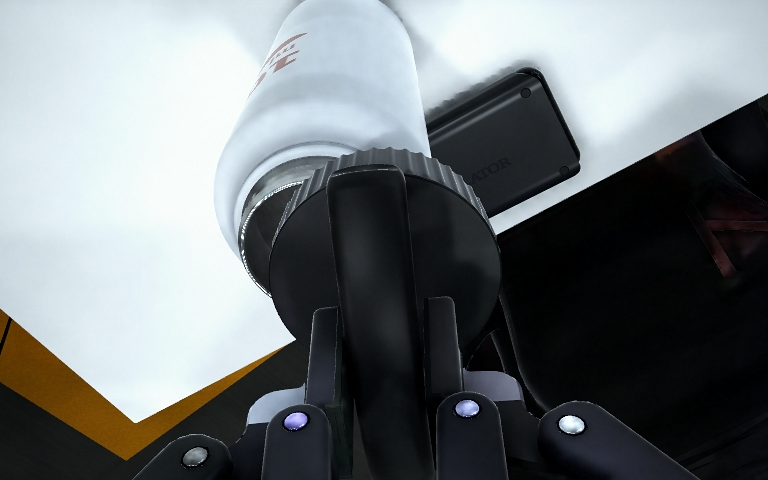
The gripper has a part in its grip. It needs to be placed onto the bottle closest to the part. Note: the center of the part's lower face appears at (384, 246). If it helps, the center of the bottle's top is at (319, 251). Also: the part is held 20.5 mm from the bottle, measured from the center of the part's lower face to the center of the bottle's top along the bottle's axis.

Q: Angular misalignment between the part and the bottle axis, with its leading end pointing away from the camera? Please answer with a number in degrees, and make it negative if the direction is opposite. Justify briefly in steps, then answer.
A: If it were straight, the part would be seen about 32° from end-on
It's seen about 28° from end-on
Its tail end leans 32 - 28 = 4° nearer to the camera, so its leading end points further from the camera
So: 4

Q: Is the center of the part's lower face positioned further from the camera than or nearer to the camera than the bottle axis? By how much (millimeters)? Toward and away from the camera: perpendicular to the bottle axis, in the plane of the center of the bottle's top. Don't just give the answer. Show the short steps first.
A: Leading end at (384, 246), bottle at (319, 251)
Gap along the axis ≈ 20.5 mm
Pushed straight on, it lands at (383, 215)
Its miss has a component of 38.7 px nearer to the camera
Scale that way ≈ 2.43 px/mm
Offset = 38.7 / 2.43 = 15.9 mm
So: 15.9 mm nearer

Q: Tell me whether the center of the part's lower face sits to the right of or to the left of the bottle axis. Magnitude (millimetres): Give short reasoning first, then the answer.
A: Leading end at (384, 246), bottle at (319, 251)
Gap along the axis ≈ 20.5 mm
Pushed straight on, it lands at (383, 215)
Its miss has a component of 61.9 px to the right
Scale that way ≈ 2.83 px/mm
Offset = 61.9 / 2.83 = 21.9 mm
So: 21.9 mm right

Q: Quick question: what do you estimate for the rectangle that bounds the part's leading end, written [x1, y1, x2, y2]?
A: [279, 146, 489, 333]

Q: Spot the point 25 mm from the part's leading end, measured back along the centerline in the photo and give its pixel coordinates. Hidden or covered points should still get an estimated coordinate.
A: (385, 286)

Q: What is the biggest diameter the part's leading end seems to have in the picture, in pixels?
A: 211

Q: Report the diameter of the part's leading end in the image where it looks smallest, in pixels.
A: 186

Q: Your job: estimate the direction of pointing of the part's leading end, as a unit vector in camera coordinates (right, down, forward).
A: [-0.01, -0.46, 0.89]

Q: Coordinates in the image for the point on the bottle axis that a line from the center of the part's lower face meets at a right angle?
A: (315, 284)

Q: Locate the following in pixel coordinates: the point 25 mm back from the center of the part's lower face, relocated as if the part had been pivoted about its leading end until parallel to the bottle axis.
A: (385, 292)
